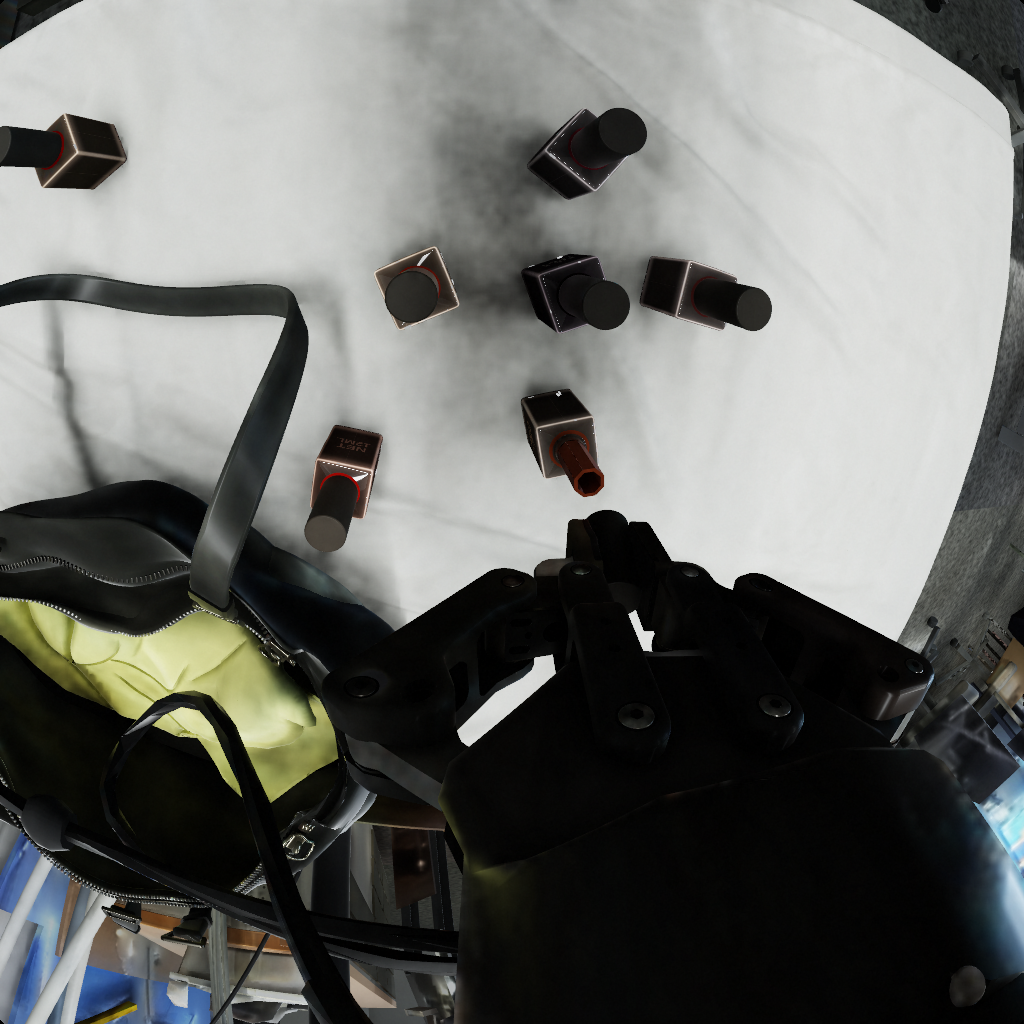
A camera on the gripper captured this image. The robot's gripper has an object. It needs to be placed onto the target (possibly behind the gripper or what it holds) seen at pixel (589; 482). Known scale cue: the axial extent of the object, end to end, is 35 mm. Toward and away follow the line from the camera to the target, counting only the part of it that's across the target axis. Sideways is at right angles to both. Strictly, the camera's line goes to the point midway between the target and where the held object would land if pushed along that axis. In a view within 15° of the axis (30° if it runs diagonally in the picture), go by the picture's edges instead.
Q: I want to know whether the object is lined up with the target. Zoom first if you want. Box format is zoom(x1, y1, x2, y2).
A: zoom(500, 390, 710, 600)
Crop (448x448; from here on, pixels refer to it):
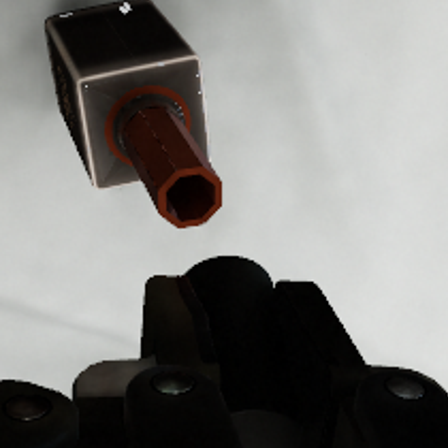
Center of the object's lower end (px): [224, 293]
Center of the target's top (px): [190, 198]
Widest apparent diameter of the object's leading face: 100 px
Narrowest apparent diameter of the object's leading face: 76 px
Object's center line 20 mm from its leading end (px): [237, 377]
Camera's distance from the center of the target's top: 19.1 cm
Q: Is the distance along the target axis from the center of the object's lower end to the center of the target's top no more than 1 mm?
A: No
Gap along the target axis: 20.0 mm
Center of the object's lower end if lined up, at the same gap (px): [223, 253]
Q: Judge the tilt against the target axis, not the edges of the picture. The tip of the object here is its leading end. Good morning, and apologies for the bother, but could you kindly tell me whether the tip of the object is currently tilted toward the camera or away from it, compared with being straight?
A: Toward
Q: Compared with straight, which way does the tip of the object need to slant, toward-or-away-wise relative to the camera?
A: Away from the camera
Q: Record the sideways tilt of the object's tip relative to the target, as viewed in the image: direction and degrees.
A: Right, 12.7°
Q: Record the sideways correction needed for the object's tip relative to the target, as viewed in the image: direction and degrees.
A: Left, 12.7°
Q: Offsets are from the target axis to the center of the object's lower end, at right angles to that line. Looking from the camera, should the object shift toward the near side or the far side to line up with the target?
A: Near side
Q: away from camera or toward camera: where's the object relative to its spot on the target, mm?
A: away from camera, 7.3 mm
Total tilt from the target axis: 12.8°
